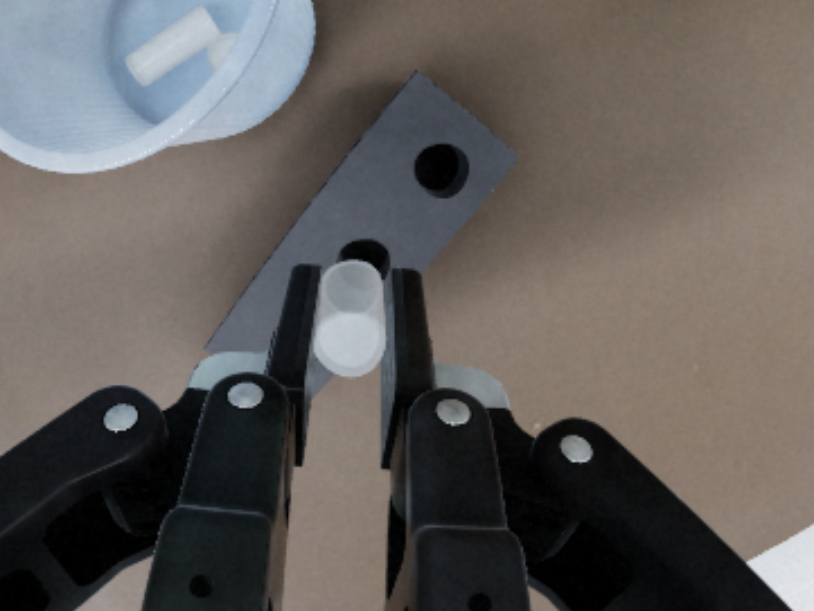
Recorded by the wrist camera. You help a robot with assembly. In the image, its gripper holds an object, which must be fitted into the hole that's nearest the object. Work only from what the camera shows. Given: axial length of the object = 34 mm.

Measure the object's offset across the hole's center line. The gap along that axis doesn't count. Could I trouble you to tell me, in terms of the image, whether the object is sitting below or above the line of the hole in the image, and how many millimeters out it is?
Above, 4.1 mm

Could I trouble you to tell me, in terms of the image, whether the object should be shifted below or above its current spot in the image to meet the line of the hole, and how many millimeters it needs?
Below, 4.1 mm

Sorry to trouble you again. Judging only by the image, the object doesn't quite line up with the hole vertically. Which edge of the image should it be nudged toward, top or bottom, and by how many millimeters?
Bottom, 4.1 mm

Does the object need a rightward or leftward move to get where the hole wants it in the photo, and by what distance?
Rightward, 2.5 mm
